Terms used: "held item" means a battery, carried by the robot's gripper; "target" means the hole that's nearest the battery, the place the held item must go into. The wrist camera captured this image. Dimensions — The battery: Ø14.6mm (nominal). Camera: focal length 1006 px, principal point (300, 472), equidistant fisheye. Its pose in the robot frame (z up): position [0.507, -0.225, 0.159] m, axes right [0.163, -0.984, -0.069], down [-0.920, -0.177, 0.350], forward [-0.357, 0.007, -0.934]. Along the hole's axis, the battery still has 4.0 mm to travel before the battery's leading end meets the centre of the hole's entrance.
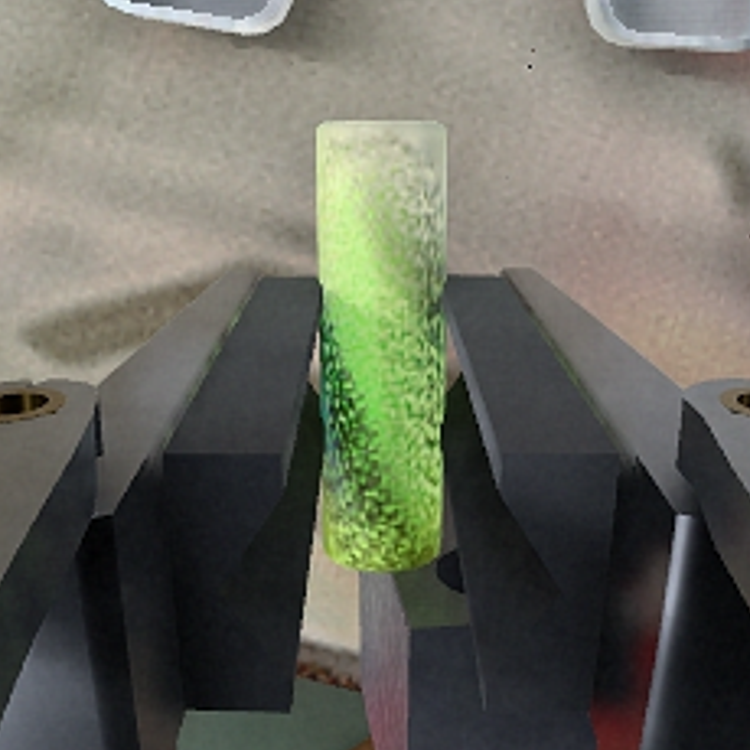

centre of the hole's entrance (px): (499, 569)
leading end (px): (381, 551)
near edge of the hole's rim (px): (502, 600)
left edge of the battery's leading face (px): (322, 549)
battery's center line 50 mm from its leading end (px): (381, 140)
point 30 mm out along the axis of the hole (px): (507, 341)
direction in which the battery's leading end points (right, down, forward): [0.02, 0.95, 0.31]
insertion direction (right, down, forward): [0.04, 0.94, 0.35]
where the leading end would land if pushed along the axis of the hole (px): (381, 580)

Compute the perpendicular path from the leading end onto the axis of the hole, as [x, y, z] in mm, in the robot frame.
[3.1, -15.0, -2.6]

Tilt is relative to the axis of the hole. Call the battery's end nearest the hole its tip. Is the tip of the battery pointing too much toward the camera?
Yes

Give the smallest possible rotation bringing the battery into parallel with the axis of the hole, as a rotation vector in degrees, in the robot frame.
[1, -3, 1]

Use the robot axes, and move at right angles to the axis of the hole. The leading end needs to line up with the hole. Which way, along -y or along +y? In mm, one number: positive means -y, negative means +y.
15

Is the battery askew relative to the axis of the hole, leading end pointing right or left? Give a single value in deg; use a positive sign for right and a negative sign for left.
-1

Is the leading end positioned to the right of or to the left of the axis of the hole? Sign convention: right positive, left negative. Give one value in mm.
-15

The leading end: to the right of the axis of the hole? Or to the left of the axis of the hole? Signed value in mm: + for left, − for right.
15

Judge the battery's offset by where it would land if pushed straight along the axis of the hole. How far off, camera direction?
4 mm too close to the camera.

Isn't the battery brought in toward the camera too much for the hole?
Yes
